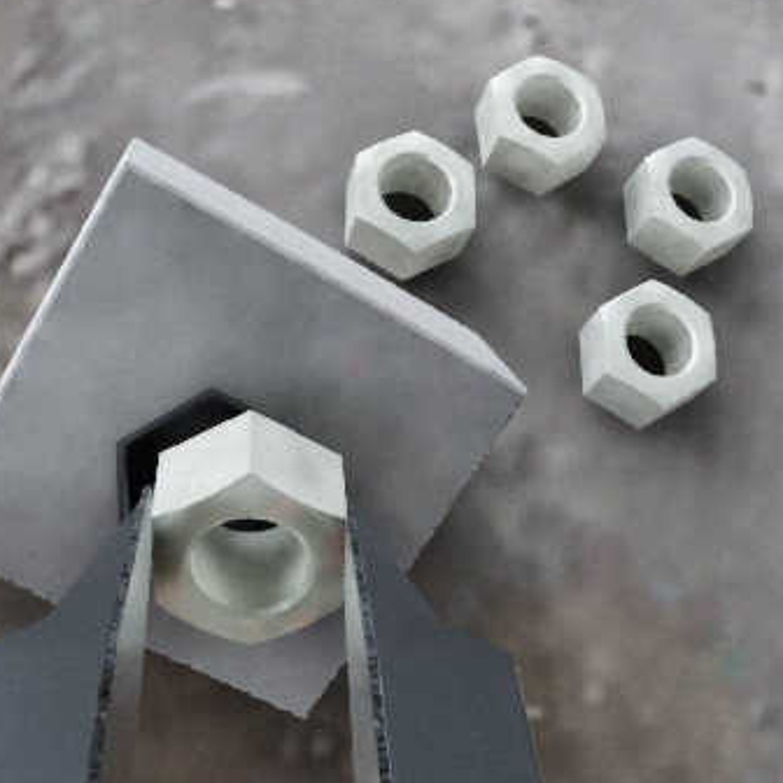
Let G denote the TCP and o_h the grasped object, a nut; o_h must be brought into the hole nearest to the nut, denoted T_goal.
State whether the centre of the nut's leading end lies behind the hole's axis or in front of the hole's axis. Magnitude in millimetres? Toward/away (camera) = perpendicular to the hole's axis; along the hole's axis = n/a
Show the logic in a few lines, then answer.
Leading end at (250,489), hole at (213,492)
Gap along the axis ≈ 4.1 mm
Pushed straight in, it lands at (248,475)
Its miss has a component of 12.4 px toward the viewer
Scale that way ≈ 8.05 px/mm
Offset = 12.4 / 8.05 = 1.5 mm
Answer: 1.5 mm in front
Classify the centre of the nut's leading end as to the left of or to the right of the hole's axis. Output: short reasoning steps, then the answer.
Leading end at (250,489), hole at (213,492)
Gap along the axis ≈ 4.1 mm
Pushed straight in, it lands at (248,475)
Its miss has a component of 36.7 px to the right
Scale that way ≈ 8.72 px/mm
Offset = 36.7 / 8.72 = 4.2 mm
Answer: Right
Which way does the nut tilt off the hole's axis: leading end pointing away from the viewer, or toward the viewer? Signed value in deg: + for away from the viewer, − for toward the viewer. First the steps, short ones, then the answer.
If it were straight, the nut would be seen about 23° from end-on
It's seen about 35° from end-on
Its tail end leans 35 - 23 = 12° away from the viewer, so its leading end points toward the viewer
Answer: -12
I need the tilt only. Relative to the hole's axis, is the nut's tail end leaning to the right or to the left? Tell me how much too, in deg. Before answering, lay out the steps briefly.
Leading end at (250,489)
10 mm back along its center line: (249,544)
If it were straight, that would be at (256,527)
The difference has a component of 8.5 px to the left
At about 9.62 px/mm, that's 8.5 / 9.62 = 0.9 mm
Its tail end leans asin(0.9 / 10) = 5° that way, so its leading end points to the right
Answer: 5 degrees left
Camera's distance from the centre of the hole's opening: 13.6 cm
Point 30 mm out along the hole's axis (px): (223,619)
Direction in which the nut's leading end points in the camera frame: [-0.03, -0.55, 0.83]
